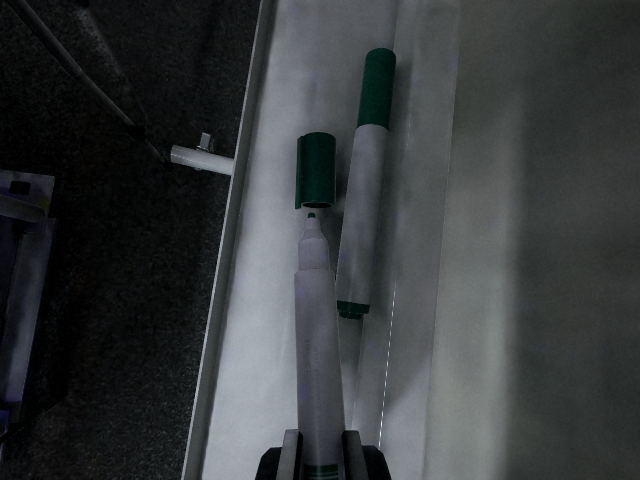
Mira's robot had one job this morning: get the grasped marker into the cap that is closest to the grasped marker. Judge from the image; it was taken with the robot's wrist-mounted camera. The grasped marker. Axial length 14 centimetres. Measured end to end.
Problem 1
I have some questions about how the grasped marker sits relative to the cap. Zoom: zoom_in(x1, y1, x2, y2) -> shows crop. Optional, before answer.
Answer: zoom_in(260, 170, 370, 280)
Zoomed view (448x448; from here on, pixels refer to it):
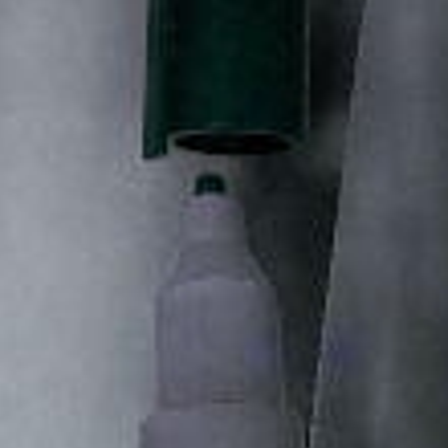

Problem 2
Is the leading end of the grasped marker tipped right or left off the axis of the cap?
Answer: Left

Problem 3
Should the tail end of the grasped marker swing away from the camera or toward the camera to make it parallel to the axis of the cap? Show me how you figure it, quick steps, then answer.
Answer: If it were straight, the grasped marker would be seen about 80° from end-on
It's seen about 61° from end-on
Its tail end leans 80 - 61 = 19° toward the camera, so its leading end points away from the camera
Answer: Away

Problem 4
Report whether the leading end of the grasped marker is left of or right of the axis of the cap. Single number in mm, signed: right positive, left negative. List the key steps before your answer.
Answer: Leading end at [209, 175], cap at [233, 144]
Gap along the axis ≈ 4.7 mm
Pushed straight in, it lands at [210, 135]
Its miss has a component of 22.8 px left
Scale that way ≈ 8.51 px/mm
Offset = 22.8 / 8.51 = 2.7 mm
Answer: -2.7

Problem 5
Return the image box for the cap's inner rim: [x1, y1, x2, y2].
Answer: [175, 132, 291, 155]

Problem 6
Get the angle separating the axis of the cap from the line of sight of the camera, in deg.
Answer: 79°

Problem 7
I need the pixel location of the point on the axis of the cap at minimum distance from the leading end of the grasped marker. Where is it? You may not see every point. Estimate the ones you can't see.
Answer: [231, 182]

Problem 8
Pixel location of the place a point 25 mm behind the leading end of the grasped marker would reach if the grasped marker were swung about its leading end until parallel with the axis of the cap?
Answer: [202, 393]
